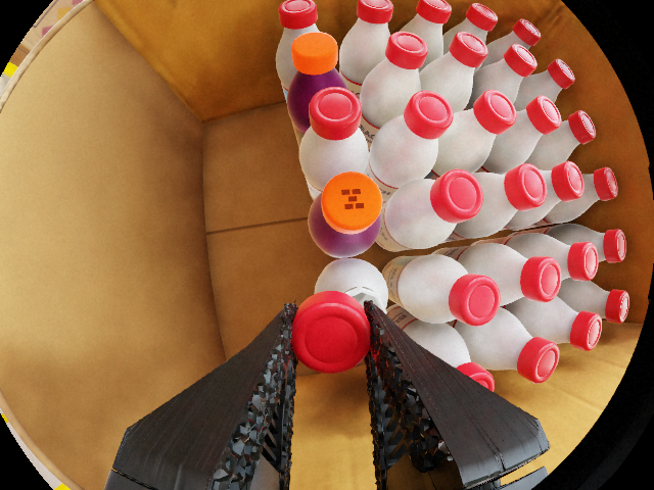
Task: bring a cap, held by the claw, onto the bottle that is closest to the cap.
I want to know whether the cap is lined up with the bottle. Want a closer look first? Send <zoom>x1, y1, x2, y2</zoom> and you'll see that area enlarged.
<zoom>220, 270, 390, 440</zoom>
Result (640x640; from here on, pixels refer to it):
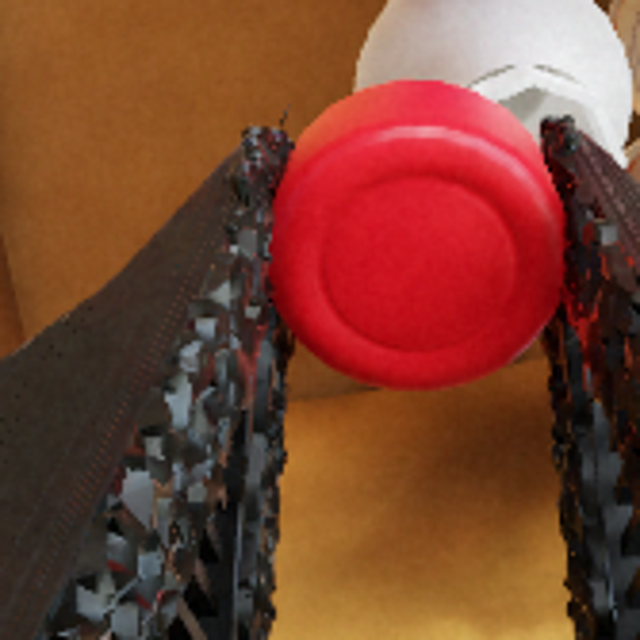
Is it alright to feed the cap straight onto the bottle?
Not yet. Swing the cap's rear end 6° toward the top of the picture, pivoting on its leading end. Shift the cap 15 mm to the right. Then guide it straight on.
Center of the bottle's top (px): (534, 166)
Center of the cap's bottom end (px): (416, 213)
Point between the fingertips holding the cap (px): (415, 172)
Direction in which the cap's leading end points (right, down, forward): [0.00, -0.06, 1.00]
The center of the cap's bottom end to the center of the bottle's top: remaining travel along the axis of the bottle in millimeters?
Unclear from nearly end-on: roughly 13 to 26 mm. A side view would help.
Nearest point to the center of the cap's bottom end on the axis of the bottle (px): (558, 208)
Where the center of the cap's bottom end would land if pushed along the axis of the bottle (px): (415, 169)
